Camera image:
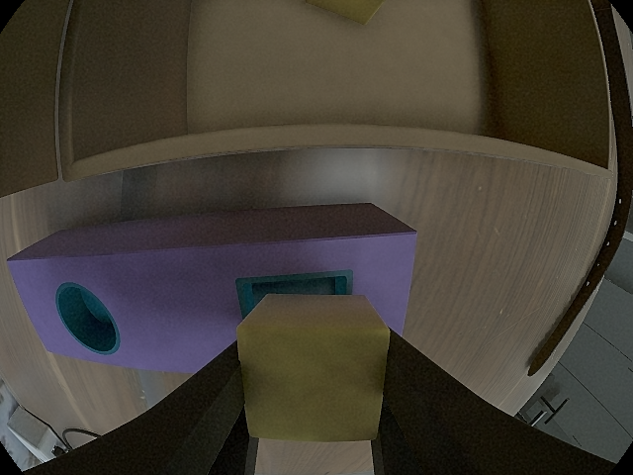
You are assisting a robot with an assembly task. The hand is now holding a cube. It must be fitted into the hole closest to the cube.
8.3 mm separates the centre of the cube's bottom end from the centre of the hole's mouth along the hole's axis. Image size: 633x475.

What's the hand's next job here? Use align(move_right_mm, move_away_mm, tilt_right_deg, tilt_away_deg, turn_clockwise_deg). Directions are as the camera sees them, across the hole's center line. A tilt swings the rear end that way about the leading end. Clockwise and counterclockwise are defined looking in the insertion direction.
align(-4.0, -0.6, 7, 19, -3)

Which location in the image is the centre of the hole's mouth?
(297, 322)

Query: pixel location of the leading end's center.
(315, 340)

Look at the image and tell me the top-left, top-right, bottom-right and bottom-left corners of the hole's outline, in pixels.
(242, 283), (346, 275), (343, 350), (257, 359)

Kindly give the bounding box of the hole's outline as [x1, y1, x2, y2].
[242, 275, 346, 359]

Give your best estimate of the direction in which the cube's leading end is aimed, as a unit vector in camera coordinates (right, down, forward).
[0.02, -0.01, 1.00]

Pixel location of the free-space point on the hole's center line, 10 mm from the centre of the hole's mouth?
(301, 345)

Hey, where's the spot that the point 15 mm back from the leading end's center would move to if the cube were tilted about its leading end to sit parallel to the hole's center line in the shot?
(324, 382)

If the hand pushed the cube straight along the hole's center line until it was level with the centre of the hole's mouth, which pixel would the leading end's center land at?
(311, 321)

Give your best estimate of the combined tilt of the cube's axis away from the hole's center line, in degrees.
20°
